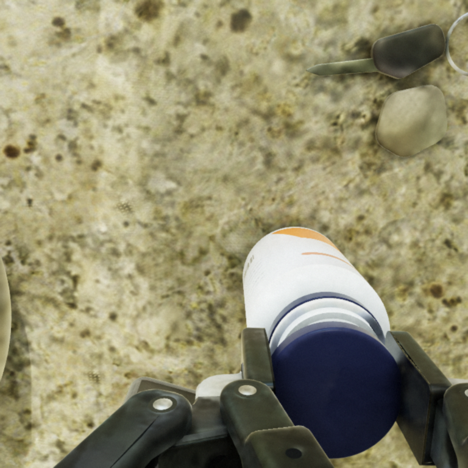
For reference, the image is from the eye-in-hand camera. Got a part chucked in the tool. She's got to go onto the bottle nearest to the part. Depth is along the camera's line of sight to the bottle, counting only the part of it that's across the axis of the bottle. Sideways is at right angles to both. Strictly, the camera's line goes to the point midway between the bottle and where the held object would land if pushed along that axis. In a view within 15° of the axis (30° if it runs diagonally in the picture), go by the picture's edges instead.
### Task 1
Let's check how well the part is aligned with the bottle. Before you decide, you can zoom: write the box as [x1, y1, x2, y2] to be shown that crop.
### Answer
[210, 268, 410, 468]
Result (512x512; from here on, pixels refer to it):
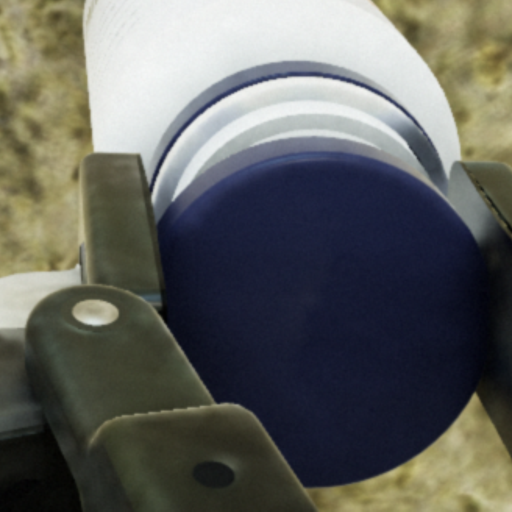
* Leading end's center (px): (306, 300)
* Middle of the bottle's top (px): (308, 243)
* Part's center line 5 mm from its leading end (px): (315, 320)
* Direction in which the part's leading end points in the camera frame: [-0.01, -0.15, 0.99]
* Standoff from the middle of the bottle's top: 13 mm
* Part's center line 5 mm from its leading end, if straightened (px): (315, 322)
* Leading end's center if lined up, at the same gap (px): (330, 292)
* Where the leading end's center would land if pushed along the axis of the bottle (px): (287, 250)

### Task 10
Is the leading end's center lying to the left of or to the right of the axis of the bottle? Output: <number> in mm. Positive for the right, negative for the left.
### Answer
-3

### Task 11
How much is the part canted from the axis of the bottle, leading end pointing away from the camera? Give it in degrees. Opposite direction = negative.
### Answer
2

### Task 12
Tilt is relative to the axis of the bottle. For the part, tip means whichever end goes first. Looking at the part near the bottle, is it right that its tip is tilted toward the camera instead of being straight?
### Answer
No
